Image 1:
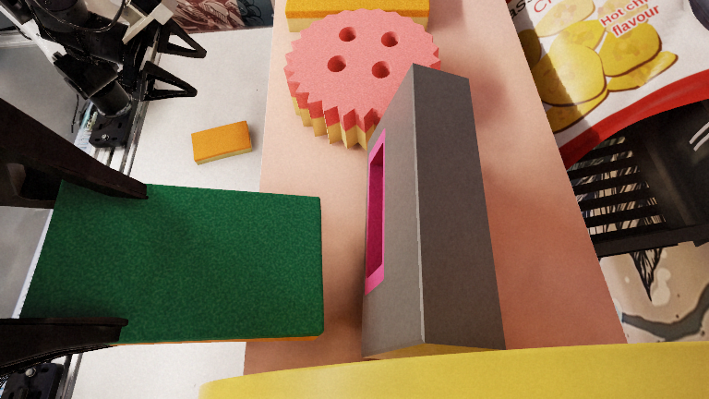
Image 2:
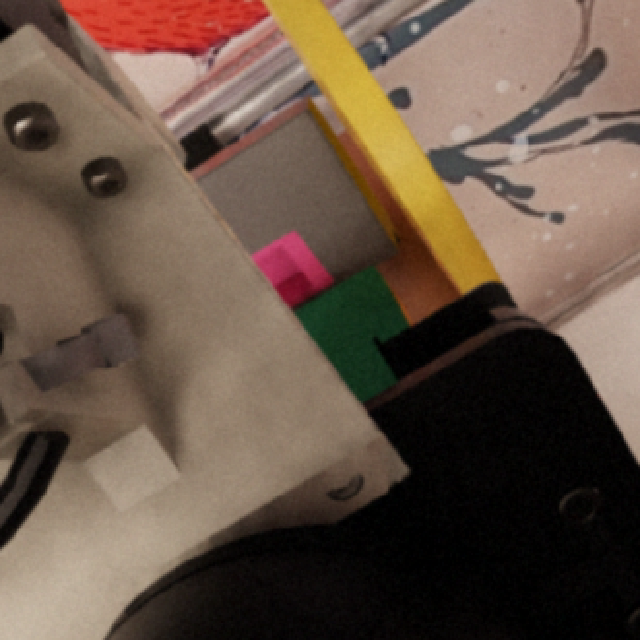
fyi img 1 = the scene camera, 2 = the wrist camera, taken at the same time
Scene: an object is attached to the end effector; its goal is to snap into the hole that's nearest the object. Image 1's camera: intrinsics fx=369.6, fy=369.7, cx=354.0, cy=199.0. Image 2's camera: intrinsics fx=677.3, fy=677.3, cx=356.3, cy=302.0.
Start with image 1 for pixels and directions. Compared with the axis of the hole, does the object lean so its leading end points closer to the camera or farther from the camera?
Farther
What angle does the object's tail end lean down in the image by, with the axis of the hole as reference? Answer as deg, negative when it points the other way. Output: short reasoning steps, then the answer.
Leading end at [318, 266]
50 mm back along its center line: [212, 264]
If it were straight, that would be at [214, 253]
The difference has a component of 10.6 px down in the image
At about 2.18 px/mm, that's 10.6 / 2.18 = 4.9 mm
Its tail end leans asin(4.9 / 50) = 6° that way, so its leading end points up in the image
Final answer: 6
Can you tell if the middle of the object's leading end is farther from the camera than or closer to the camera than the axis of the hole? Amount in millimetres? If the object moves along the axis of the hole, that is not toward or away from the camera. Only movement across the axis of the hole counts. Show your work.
Image 1: leading end at [318, 266], hole at [375, 208]
Image 2: leading end at [311, 330], hole at [227, 308]
Let g be the gap along the axis, d the offset away from image 1's camera, and s the offset downward in image 1
s ≈ 33.7 mm
In image 1 it looks 23.2 mm out along the axis: 0.96 g + 0.29 d - 0.03 s = 23.2
In image 2 it looks 0.4 mm out along the axis: 0.45 g + 0.8 d - 0.4 s = 0.4
Solving: g = 24.1 mm, d = 3.8 mm
Final answer: 3.8 mm farther
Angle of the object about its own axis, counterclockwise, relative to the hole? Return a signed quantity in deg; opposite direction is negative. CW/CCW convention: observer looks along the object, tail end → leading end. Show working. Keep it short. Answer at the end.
Across its leading end, its midline runs from [317, 205] to [319, 338]
Matched to the hole, that would run from [316, 205] to [320, 337]
So it's rolled about 1° clockwise
Final answer: -1
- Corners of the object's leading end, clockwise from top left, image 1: [321, 196], [325, 335], [314, 339], [313, 212]
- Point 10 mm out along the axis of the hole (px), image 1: [356, 204]
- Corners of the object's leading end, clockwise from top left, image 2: [218, 356], [374, 260], [402, 305], [250, 398]
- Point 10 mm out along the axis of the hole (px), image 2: [224, 319]
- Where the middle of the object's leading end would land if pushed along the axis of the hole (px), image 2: [311, 303]
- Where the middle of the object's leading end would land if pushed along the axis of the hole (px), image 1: [363, 272]
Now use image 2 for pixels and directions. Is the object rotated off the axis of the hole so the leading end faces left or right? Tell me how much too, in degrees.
4° left
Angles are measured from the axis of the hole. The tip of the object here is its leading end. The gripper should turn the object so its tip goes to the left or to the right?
So the tip goes to the right.
